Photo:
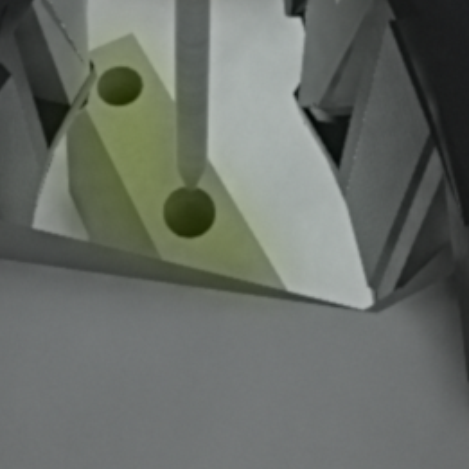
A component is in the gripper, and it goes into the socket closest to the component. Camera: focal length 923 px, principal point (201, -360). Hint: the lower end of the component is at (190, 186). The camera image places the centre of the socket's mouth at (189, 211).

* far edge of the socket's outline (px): (190, 185)
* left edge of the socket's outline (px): (162, 210)
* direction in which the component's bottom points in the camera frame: [-0.01, 0.91, 0.42]
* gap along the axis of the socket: 13.2 mm
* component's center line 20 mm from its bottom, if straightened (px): (193, 113)
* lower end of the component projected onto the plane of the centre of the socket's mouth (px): (189, 231)
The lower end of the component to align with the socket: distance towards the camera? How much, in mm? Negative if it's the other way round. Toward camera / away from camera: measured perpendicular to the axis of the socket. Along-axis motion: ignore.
-3.7
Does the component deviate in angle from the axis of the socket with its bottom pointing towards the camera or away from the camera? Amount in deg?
1.0° towards
